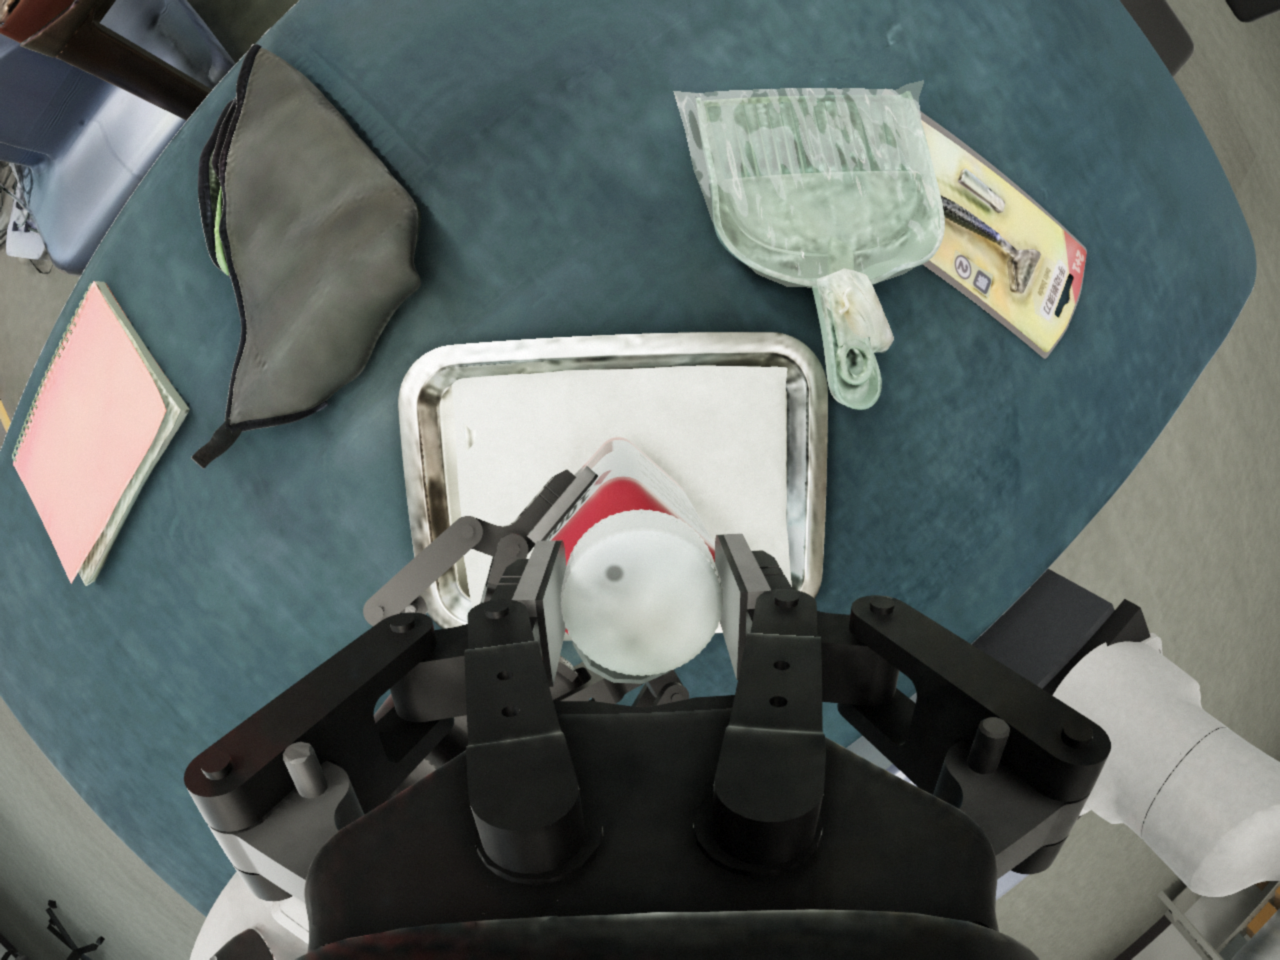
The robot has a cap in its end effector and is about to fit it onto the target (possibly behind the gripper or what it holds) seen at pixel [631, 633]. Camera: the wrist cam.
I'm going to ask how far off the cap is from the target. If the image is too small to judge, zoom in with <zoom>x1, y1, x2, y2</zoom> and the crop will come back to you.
<zoom>440, 380, 830, 770</zoom>
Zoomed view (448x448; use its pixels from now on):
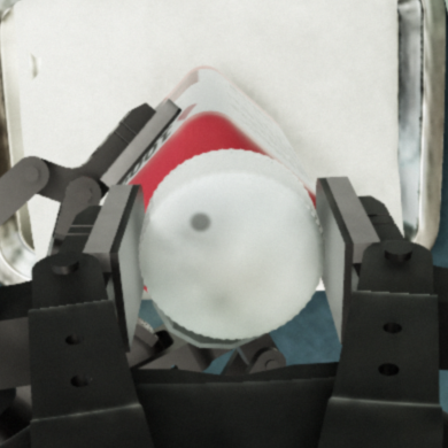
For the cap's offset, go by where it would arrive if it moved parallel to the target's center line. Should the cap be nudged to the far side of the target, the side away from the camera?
Yes
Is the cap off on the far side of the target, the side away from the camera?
No
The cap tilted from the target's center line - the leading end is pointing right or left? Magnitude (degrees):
1 deg right
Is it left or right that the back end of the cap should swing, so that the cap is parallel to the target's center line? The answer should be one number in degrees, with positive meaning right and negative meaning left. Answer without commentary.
1
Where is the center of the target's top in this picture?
(219, 290)
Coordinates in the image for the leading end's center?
(230, 230)
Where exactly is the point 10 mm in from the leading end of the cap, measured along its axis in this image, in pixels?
(231, 247)
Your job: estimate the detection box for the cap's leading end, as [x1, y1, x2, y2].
[144, 147, 316, 306]
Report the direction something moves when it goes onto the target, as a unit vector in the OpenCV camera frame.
[-0.04, -0.20, 0.98]
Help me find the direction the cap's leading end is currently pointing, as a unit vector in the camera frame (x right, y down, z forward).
[-0.03, -0.21, 0.98]
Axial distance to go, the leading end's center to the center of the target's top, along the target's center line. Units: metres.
0.005 m
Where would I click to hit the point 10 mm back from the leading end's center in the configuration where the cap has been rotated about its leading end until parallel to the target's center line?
(232, 246)
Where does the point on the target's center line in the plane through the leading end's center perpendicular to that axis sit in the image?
(220, 300)
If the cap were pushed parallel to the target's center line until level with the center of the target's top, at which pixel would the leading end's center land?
(229, 222)
